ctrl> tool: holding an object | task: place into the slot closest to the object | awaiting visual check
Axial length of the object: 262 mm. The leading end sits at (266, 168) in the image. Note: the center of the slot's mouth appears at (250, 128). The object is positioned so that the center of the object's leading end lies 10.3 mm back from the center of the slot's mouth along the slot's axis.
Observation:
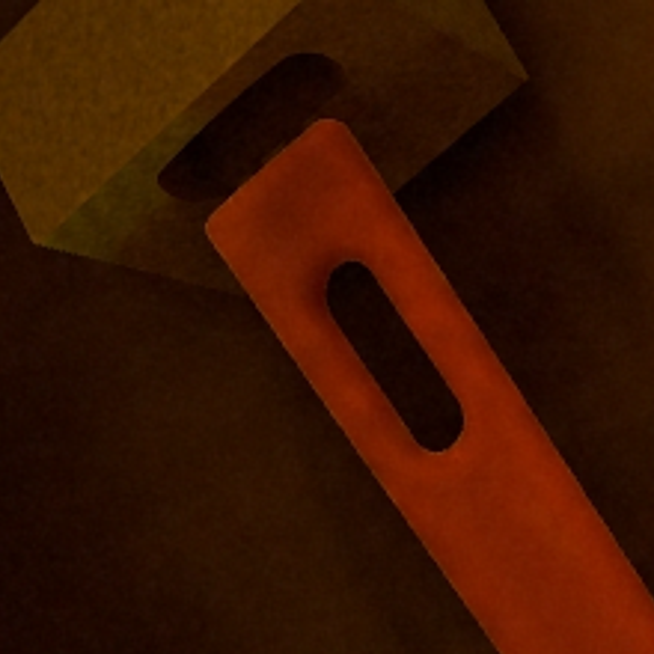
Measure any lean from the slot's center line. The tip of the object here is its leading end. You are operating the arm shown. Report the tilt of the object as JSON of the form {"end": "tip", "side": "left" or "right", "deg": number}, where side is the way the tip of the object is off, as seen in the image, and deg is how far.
{"end": "tip", "side": "left", "deg": 5}
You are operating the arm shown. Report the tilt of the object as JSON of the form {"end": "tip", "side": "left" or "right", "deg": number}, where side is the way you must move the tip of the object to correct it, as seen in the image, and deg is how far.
{"end": "tip", "side": "right", "deg": 5}
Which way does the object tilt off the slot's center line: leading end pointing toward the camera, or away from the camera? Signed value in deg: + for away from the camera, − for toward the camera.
-10
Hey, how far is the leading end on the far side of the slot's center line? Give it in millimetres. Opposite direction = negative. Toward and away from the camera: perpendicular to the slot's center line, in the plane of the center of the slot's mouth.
-7.1
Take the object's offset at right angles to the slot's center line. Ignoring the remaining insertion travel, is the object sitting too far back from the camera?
No.
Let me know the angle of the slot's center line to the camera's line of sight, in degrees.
57°
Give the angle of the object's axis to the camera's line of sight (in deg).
69°
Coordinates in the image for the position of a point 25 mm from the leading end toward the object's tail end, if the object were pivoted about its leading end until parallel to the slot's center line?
(358, 336)
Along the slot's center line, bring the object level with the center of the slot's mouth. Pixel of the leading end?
(229, 101)
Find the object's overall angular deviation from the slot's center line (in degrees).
11°
